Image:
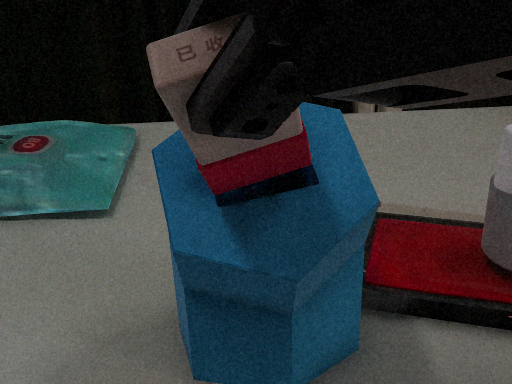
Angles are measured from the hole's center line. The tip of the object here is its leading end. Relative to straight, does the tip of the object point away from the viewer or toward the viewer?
away
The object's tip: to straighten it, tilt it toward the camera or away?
Toward, by 7°.
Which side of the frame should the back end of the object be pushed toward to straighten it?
Right
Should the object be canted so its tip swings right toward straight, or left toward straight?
Left
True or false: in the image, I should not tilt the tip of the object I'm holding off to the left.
False
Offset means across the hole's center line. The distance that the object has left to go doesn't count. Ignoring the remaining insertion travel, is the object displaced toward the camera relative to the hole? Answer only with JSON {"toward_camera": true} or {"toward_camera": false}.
{"toward_camera": false}
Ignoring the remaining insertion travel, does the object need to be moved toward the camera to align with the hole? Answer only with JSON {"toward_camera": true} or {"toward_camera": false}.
{"toward_camera": true}
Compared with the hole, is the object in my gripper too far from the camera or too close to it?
It's too far from the camera.
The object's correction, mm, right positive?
2.1 mm
